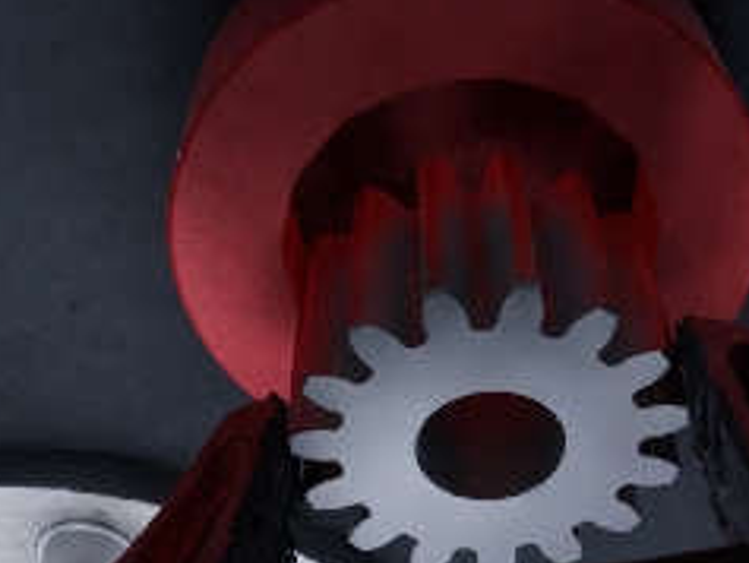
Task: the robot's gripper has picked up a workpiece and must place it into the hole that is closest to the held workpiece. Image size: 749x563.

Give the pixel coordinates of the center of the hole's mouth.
x=472, y=247

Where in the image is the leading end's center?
x=477, y=302

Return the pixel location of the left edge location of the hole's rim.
x=283, y=268

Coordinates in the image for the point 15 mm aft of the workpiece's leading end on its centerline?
x=485, y=384

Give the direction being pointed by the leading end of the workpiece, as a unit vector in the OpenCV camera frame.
[-0.02, -0.47, 0.88]

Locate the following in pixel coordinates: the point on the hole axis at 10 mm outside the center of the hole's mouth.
x=478, y=297

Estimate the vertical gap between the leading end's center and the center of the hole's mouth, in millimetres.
3.0 mm

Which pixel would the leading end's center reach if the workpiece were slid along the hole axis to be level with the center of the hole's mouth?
x=476, y=288

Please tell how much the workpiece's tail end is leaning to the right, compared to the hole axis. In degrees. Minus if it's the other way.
-1.0

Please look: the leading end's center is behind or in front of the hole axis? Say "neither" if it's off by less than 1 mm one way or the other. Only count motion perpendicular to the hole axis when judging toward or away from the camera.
behind

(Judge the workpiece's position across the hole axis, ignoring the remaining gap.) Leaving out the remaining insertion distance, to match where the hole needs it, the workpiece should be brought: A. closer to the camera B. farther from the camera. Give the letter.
A

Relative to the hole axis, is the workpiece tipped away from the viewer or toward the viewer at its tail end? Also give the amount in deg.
away, 0.1°
